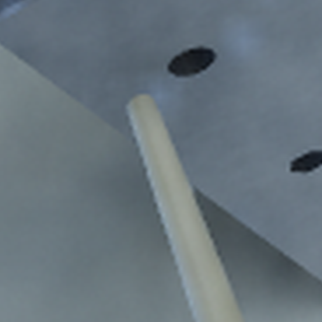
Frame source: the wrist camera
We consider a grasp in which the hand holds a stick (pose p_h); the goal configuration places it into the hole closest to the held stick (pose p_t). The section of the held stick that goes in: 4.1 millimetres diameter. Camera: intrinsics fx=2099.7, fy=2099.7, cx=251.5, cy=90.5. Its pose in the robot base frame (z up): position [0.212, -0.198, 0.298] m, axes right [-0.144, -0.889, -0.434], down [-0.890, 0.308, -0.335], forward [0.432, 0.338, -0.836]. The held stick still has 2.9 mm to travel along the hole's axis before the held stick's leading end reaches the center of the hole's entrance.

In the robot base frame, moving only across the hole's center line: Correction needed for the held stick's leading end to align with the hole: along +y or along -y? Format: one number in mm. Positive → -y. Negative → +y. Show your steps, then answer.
Move right ≈ 7.0 mm, along [0.18, -0.93, -0.33]
Move to the far side ≈ 0.2 mm, along [-0.06, 0.32, -0.94]
y: 7.0 × -0.93 + 0.2 × 0.32 = -6.4 mm
So: 6.4
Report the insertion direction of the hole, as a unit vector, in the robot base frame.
[0.98, 0.19, 0.00]
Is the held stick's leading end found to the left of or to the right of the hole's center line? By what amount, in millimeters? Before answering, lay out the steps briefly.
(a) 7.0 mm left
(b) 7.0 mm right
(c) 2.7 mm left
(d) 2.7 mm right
Leading end at (140, 102), hole at (191, 62)
Gap along the axis ≈ 2.9 mm
Pushed straight in, it lands at (133, 81)
Its miss has a component of 61.9 px left
Scale that way ≈ 8.79 px/mm
Offset = 61.9 / 8.79 = 7.0 mm
So: a
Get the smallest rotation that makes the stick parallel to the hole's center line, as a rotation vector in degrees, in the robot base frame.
[2, -11, -5]
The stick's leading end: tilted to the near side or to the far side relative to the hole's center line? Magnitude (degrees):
12° to the far side
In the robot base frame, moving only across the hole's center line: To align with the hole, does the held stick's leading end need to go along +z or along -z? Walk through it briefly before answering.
Move right ≈ 7.0 mm, along [0.18, -0.93, -0.33]
Move to the far side ≈ 0.2 mm, along [-0.06, 0.32, -0.94]
z: 7.0 × -0.33 + 0.2 × -0.94 = -2.5 mm
So: -z
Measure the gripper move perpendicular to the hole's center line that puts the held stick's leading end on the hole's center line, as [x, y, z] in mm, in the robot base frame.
[1.2, -6.5, -2.5]
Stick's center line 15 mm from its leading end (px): (175, 199)
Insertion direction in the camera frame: [-0.31, -0.82, 0.49]
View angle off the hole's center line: 60°
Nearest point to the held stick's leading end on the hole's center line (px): (199, 82)
